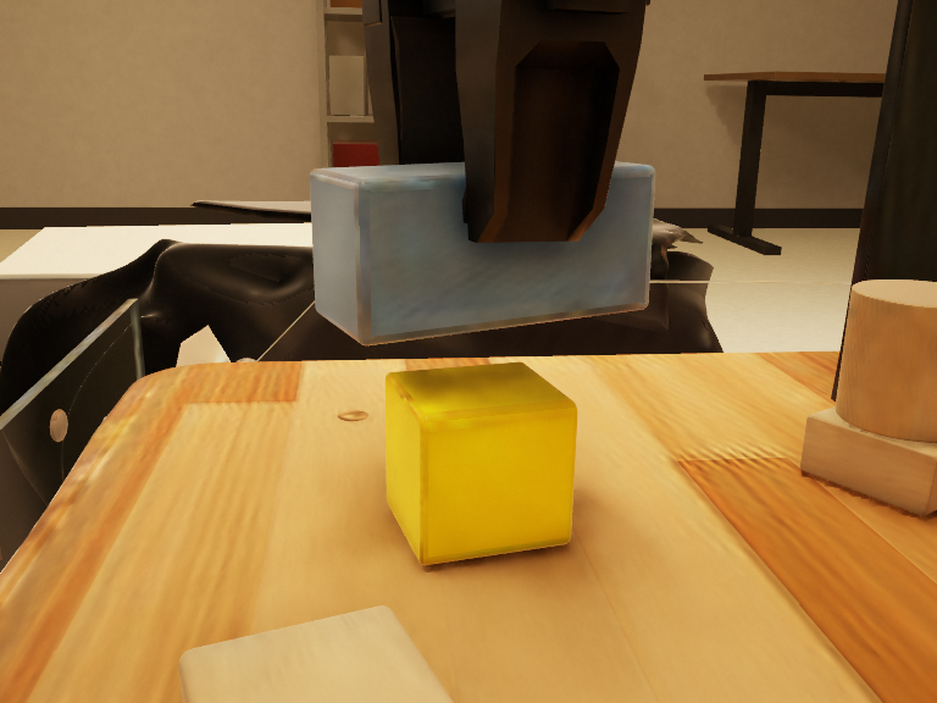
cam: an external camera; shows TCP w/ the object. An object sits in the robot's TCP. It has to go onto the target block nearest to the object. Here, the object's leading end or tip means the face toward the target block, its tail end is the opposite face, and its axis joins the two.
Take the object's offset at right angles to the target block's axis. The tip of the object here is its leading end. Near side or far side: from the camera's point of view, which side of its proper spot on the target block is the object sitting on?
Far side
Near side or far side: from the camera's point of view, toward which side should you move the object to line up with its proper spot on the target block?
Near side
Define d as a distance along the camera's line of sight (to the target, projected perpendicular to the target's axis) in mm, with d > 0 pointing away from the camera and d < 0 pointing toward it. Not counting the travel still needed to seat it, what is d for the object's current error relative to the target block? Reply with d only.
8.5
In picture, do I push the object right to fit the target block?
No
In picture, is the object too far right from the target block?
Yes
